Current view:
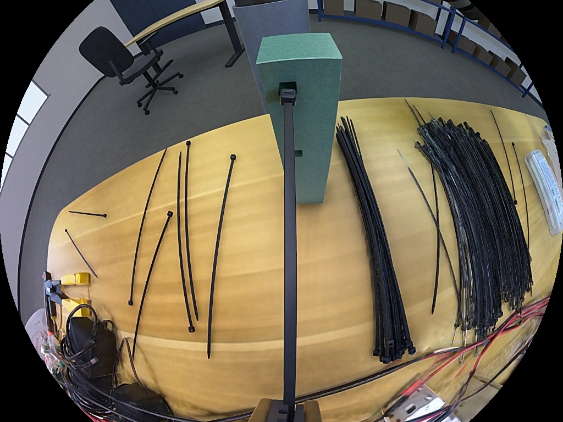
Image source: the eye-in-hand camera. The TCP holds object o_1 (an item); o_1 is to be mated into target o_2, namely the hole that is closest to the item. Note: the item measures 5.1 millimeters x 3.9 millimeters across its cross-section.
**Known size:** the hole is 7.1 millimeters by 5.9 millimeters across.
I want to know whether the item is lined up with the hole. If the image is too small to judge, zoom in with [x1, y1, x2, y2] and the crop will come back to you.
[220, 40, 320, 140]
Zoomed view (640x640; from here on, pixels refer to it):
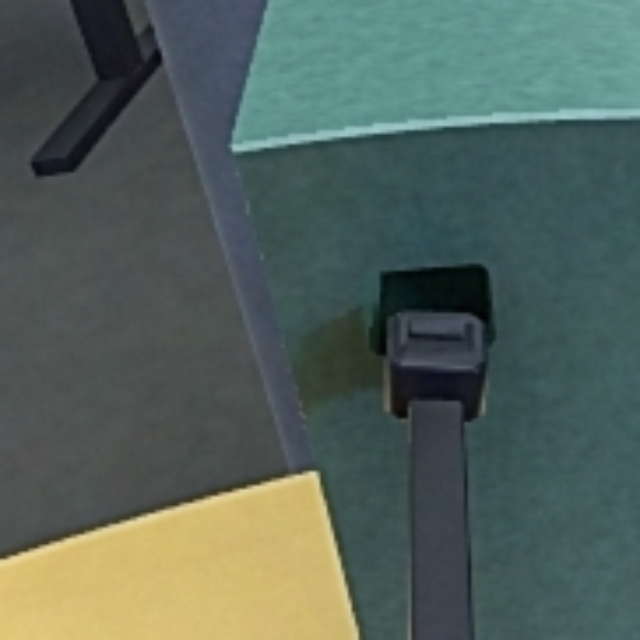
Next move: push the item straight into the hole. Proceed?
Not yet. Twist the item 10° counterclockwise, as seen from its back end. Then guide it straight in.
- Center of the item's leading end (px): (434, 336)
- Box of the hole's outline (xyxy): [355, 263, 496, 356]
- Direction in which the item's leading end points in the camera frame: [0.00, -0.95, 0.31]
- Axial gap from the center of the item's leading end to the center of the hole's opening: 2.5 mm
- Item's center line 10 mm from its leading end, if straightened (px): (436, 453)
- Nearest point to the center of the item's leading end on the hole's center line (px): (428, 335)
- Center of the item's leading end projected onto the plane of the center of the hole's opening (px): (434, 311)
